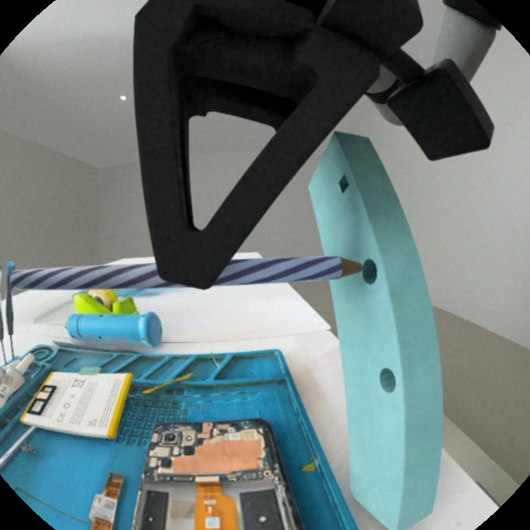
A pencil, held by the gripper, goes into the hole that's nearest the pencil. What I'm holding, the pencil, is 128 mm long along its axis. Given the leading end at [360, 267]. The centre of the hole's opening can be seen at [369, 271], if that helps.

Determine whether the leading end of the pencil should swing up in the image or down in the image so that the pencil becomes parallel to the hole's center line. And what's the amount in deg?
0.6° up
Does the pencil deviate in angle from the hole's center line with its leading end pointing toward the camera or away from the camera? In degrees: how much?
0.3° away
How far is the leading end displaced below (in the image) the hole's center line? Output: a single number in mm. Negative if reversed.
-1.8
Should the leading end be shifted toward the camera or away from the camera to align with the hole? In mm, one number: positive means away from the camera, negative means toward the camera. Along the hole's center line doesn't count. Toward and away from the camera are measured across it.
+0.4
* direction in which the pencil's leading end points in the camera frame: [0.98, -0.04, 0.18]
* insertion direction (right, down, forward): [0.98, -0.05, 0.17]
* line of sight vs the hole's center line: 54.6°
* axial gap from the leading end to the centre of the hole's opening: 4.0 mm
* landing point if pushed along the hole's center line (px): [369, 266]
